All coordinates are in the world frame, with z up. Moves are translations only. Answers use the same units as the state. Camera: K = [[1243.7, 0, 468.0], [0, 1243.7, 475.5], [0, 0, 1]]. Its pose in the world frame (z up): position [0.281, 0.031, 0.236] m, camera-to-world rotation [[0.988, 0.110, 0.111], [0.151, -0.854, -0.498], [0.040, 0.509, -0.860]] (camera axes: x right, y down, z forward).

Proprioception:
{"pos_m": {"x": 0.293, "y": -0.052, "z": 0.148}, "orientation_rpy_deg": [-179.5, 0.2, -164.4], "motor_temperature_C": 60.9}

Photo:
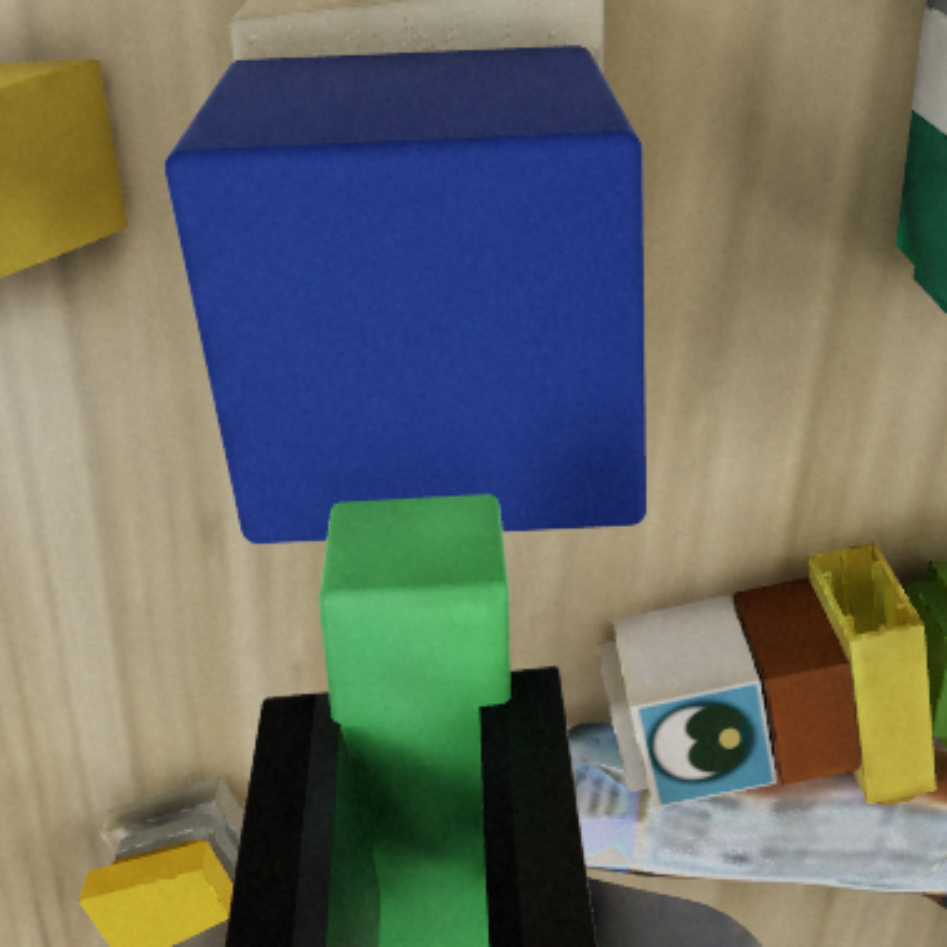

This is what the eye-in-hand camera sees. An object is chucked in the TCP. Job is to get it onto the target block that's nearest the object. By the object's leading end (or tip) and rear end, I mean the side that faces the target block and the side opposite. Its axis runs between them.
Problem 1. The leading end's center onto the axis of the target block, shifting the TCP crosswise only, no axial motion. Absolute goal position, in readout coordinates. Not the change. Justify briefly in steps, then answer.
Now at {"x": 0.293, "y": -0.052, "z": 0.148}
Move by {"x": -0.003, "y": 0.021, "z": 0.000}
x: 0.293 - 0.003 = 0.290
y: -0.052 + 0.021 = -0.031
z: 0.148 + 0.000 = 0.148
So: {"x": 0.290, "y": -0.031, "z": 0.148}
